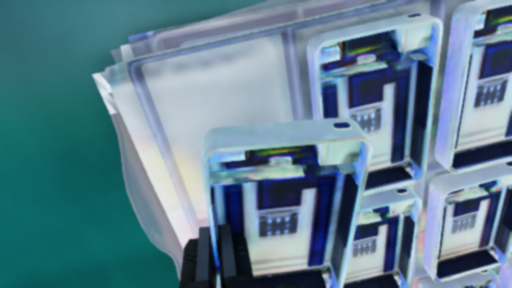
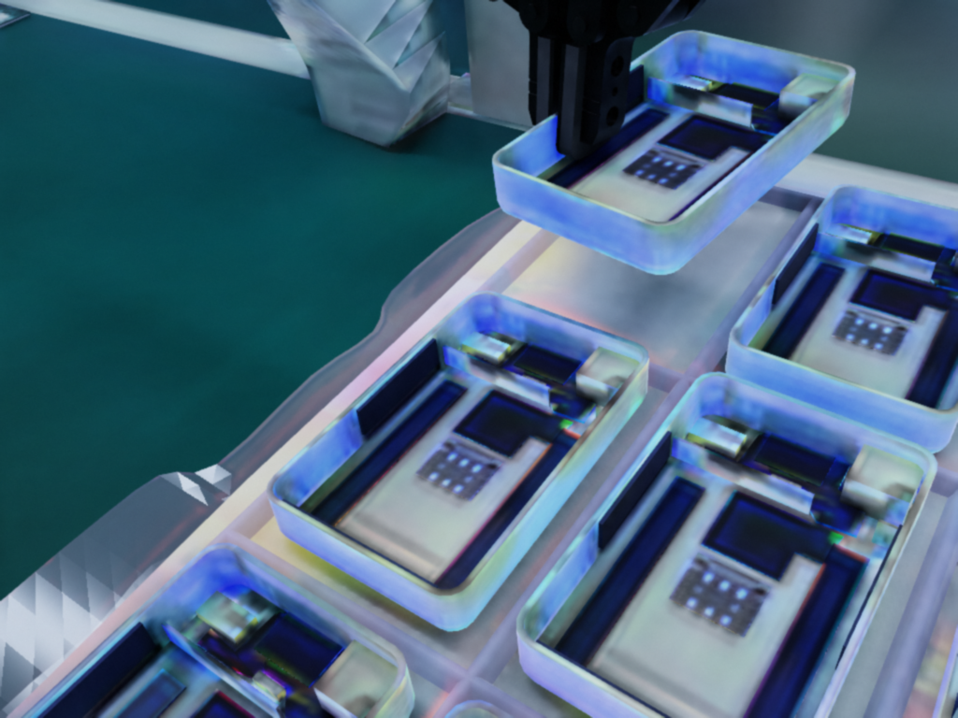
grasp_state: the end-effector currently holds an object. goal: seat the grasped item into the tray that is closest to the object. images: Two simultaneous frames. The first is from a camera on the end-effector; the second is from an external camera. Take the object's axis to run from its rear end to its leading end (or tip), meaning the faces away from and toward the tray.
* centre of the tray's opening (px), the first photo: (235, 143)
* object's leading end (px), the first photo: (278, 210)
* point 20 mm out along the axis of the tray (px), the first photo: (238, 161)
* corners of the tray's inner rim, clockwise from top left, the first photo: (132, 64), (287, 29), (308, 200), (196, 227)
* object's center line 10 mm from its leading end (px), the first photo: (281, 225)
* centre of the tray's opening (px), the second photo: (652, 246)
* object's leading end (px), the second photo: (676, 164)
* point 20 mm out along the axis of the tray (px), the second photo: (655, 201)
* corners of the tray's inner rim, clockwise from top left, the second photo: (476, 299), (629, 153), (813, 197), (684, 374)
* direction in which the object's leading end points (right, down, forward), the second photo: [0.13, 0.73, 0.67]
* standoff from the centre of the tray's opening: 47.2 mm
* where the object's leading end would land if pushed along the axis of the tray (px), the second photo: (667, 280)
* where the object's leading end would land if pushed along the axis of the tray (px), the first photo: (262, 160)

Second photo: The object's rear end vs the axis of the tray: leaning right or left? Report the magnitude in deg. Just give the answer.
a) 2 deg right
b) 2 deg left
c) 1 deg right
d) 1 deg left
b

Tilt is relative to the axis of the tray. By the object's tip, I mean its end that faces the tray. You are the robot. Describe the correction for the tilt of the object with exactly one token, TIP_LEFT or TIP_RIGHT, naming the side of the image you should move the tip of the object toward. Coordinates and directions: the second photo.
TIP_LEFT

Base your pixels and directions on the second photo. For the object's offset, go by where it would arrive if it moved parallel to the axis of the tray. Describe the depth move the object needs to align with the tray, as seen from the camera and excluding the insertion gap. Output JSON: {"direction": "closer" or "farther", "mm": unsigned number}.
{"direction": "farther", "mm": 21.3}

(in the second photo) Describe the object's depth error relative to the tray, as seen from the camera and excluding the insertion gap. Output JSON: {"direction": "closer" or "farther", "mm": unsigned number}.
{"direction": "closer", "mm": 21.3}

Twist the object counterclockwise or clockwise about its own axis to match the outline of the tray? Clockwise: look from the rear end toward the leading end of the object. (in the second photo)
counterclockwise

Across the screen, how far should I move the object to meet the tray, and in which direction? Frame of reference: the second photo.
6.4 mm to the left

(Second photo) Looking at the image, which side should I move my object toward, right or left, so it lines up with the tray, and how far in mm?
Left, 6.4 mm

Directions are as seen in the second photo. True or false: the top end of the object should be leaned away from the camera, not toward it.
True

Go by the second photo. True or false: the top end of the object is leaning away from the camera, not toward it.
False

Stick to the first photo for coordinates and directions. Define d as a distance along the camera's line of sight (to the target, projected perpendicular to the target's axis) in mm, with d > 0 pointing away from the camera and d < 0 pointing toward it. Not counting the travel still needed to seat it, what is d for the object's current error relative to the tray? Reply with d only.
17.1
